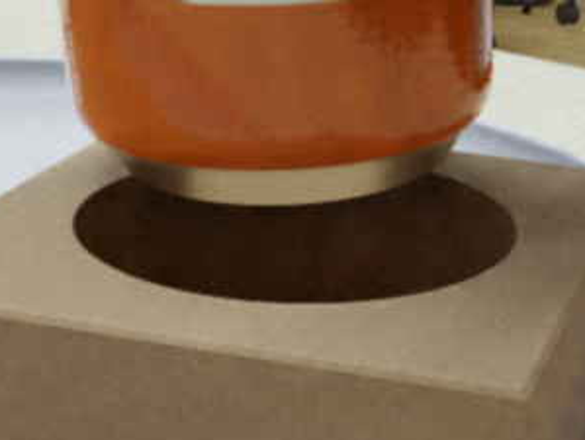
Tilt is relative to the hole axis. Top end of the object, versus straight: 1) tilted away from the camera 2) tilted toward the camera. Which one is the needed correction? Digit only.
1

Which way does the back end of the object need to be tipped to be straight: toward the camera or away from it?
The back end needs to be tipped away from the camera.

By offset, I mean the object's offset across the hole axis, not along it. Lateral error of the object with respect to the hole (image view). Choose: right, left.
Left

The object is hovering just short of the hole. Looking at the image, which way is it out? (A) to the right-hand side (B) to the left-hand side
B

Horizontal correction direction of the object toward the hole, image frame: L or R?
R

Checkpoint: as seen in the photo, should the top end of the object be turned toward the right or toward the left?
right

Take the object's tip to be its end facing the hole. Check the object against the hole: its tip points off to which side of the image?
Right

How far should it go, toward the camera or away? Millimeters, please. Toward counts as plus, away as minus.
+16.5 mm
